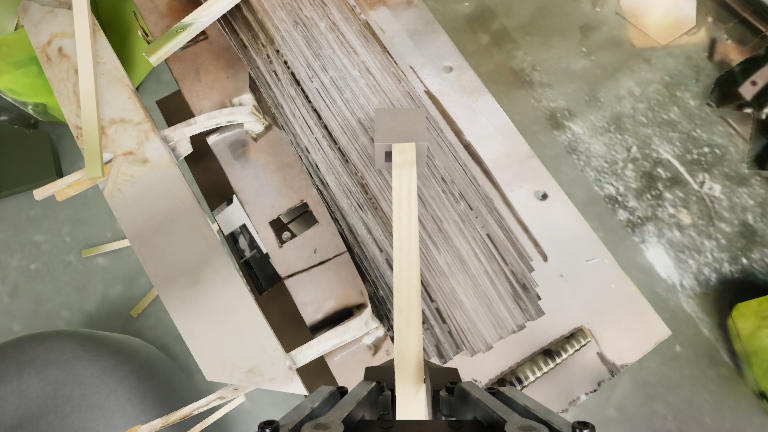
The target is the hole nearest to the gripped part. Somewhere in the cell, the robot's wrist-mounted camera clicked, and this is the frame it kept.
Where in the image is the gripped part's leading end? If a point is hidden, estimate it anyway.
(403, 145)

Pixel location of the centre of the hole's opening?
(398, 156)

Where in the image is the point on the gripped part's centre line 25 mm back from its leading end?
(404, 180)

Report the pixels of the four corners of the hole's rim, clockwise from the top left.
(384, 151), (413, 151), (412, 162), (384, 162)

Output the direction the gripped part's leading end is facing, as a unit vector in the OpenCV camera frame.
[0.00, -0.90, 0.43]

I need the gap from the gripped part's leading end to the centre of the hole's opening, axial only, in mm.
3

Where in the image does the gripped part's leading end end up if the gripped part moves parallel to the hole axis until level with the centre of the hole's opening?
(403, 142)

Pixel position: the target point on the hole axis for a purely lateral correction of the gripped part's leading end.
(398, 159)

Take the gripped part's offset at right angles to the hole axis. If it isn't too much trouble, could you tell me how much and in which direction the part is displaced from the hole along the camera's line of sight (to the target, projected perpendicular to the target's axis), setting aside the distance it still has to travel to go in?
12 mm toward the camera

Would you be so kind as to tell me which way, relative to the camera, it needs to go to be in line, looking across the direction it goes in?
Away from the camera

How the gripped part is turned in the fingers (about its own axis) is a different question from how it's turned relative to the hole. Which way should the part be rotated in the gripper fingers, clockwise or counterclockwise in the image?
Clockwise

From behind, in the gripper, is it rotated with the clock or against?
against

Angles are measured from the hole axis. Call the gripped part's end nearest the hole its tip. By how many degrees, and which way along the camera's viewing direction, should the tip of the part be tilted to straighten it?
12° away from the camera

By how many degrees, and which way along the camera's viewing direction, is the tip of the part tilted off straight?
12° toward the camera

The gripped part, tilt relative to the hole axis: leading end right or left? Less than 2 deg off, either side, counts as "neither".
neither

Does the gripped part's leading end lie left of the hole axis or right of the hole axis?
right

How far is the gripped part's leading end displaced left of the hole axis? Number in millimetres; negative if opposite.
-3

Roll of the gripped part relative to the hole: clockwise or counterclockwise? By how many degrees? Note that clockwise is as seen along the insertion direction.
7 deg counterclockwise
